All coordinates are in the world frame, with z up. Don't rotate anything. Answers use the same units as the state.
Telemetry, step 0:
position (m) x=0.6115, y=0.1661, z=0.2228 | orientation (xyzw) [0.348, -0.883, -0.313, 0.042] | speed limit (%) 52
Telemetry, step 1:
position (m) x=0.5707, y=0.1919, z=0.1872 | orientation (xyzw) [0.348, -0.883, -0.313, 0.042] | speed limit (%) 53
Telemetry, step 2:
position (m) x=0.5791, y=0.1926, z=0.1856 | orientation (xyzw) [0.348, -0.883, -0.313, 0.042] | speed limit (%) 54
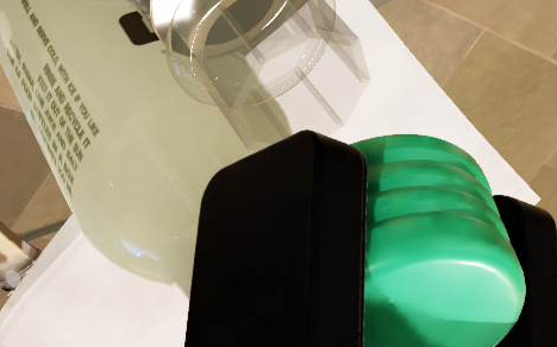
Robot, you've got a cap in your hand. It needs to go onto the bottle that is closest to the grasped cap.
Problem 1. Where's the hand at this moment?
x=0.5791, y=0.1926, z=0.1856
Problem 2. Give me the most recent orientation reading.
[0.348, -0.883, -0.313, 0.042]
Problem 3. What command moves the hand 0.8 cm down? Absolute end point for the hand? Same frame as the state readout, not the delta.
x=0.5791, y=0.1926, z=0.1776
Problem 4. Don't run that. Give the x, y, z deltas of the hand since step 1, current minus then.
x=0.0084, y=0.0007, z=-0.0016
